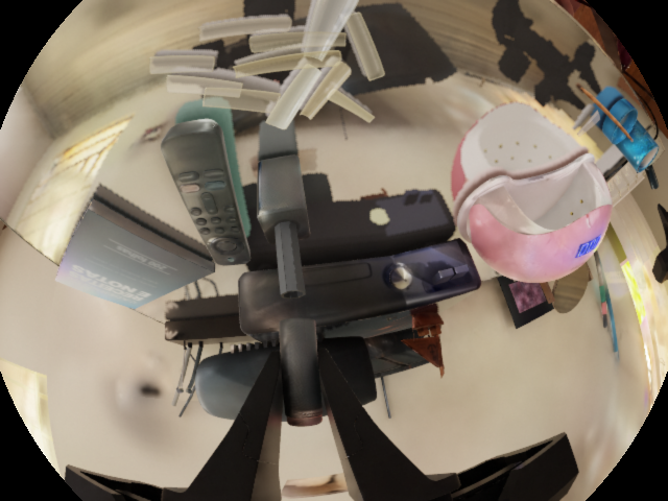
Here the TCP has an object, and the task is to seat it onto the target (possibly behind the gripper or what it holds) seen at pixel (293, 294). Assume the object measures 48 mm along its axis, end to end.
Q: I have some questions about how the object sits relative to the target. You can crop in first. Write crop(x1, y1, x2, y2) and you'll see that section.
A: crop(220, 250, 400, 430)
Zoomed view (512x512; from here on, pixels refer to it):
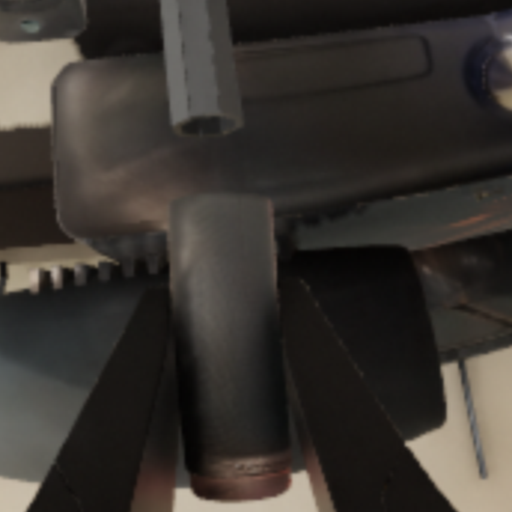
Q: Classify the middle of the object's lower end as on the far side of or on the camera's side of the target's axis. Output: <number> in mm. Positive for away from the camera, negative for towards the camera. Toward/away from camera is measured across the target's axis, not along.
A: -1.9
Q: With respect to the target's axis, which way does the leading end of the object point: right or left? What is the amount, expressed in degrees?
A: 5 deg right
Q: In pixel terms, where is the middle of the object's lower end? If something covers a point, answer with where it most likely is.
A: (219, 204)
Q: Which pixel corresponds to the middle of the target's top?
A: (208, 126)
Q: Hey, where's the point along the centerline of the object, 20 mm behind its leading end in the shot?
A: (226, 326)
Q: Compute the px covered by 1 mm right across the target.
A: 5.8
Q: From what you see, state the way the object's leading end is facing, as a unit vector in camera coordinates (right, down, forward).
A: [-0.10, -0.87, 0.48]
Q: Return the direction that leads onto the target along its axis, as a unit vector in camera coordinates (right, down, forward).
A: [-0.18, -0.87, 0.46]
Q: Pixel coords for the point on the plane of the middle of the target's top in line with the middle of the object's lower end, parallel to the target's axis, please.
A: (207, 122)
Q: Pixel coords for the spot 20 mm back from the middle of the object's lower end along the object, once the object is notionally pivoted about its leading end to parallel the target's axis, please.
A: (237, 325)
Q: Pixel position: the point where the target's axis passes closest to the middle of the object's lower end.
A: (219, 206)
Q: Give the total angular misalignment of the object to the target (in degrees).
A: 5
